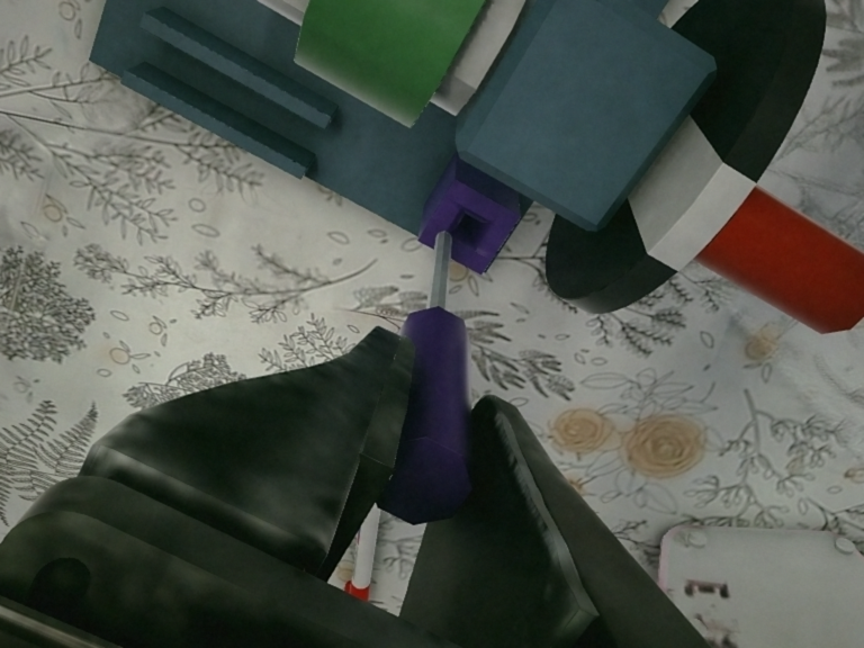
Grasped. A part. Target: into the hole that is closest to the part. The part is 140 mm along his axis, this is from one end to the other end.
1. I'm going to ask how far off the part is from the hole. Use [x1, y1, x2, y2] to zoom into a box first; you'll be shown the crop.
[370, 190, 520, 340]
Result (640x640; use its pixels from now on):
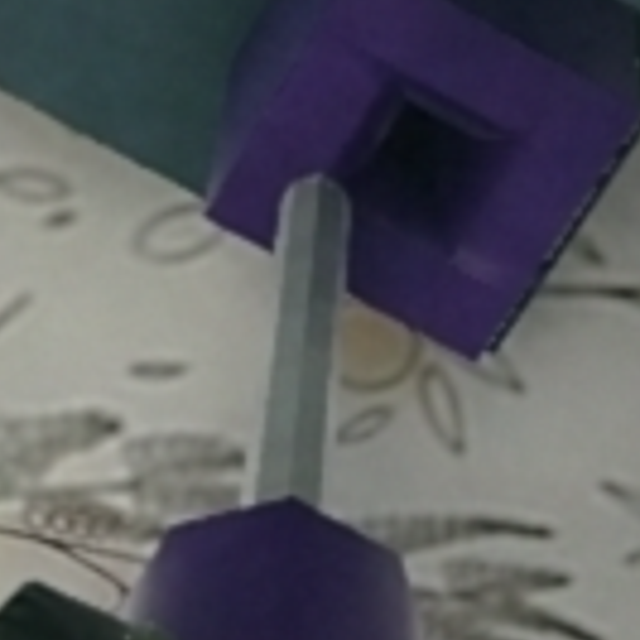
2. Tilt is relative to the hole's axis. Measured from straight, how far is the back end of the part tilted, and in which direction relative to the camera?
7°, toward the camera
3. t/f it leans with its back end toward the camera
true
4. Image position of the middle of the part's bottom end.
x=316, y=200
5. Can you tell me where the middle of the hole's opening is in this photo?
x=421, y=166
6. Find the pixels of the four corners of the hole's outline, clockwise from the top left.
x=396, y=75, x=518, y=142, x=445, y=254, x=325, y=189
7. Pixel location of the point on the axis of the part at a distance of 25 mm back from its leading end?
x=306, y=297
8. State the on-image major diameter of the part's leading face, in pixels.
61
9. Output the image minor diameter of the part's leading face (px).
59
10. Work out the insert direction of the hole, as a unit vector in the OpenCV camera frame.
[0.05, -0.50, 0.86]
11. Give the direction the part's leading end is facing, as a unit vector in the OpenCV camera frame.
[0.04, -0.39, 0.92]
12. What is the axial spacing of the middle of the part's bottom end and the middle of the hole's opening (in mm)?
5.0
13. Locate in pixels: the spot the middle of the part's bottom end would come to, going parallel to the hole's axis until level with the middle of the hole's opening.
x=319, y=176
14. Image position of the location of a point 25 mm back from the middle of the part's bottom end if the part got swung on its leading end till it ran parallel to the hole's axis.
x=302, y=338
